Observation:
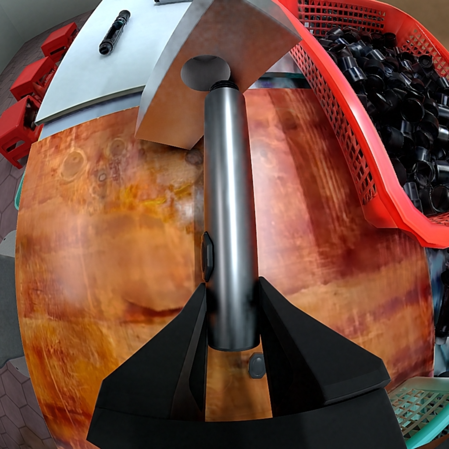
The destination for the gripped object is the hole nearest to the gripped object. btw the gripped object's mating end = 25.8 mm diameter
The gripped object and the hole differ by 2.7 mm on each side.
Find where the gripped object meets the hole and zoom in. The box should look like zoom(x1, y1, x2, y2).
zoom(90, 20, 350, 280)
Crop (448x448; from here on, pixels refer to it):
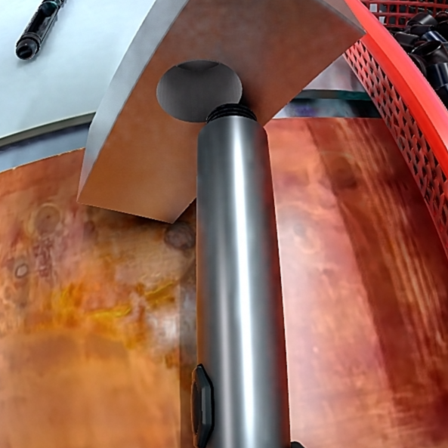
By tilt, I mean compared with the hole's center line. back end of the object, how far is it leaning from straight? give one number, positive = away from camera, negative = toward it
+3°
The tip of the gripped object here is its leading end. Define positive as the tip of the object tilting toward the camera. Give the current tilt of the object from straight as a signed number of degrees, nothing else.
3
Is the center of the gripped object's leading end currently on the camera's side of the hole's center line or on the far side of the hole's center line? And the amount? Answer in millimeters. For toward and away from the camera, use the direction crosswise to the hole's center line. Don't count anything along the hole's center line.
far side, 13 mm
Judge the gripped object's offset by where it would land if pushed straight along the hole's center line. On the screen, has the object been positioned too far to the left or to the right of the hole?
It has been positioned too far to the right.
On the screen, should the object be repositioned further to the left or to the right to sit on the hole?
It should be repositioned further to the left.
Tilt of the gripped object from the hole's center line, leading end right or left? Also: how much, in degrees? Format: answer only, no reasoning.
right, 3°
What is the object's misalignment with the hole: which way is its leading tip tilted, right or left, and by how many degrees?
Right, 3 degrees
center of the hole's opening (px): (199, 92)
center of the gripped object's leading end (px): (231, 118)
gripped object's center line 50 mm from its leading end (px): (236, 226)
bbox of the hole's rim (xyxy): [156, 59, 242, 122]
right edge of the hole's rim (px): (242, 89)
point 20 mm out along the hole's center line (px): (200, 127)
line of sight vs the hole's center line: 37°
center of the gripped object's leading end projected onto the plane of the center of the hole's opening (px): (231, 115)
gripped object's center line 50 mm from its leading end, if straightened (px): (243, 222)
